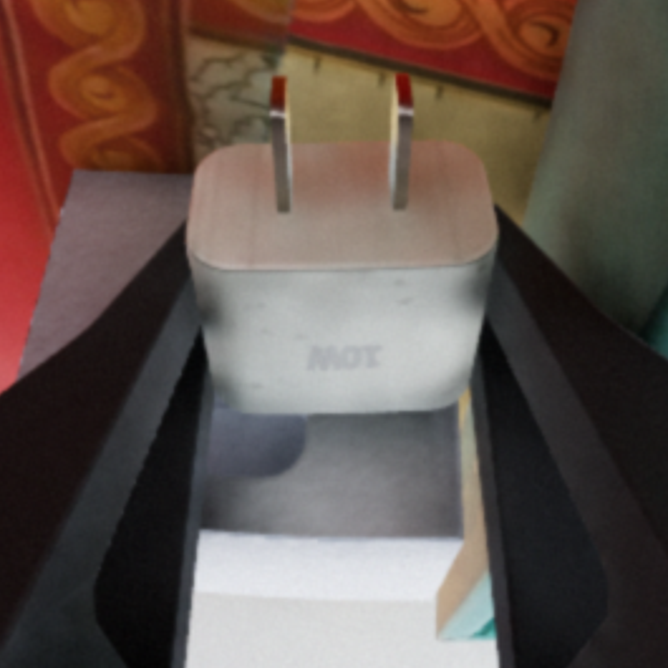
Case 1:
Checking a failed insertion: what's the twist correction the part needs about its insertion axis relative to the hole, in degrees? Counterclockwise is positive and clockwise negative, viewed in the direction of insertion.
-3°

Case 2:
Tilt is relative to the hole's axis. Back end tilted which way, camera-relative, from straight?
Away from the camera.

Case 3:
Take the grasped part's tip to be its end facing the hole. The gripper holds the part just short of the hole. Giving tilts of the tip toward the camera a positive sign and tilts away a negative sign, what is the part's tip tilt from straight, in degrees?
+9°

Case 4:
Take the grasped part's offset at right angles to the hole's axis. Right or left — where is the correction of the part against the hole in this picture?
Left

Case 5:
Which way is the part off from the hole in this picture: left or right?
right

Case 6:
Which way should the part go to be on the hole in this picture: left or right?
left

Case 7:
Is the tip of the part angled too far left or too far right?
Too far left

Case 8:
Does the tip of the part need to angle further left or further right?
Further right

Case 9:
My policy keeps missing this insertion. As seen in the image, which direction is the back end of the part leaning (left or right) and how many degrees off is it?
Right, 3 degrees
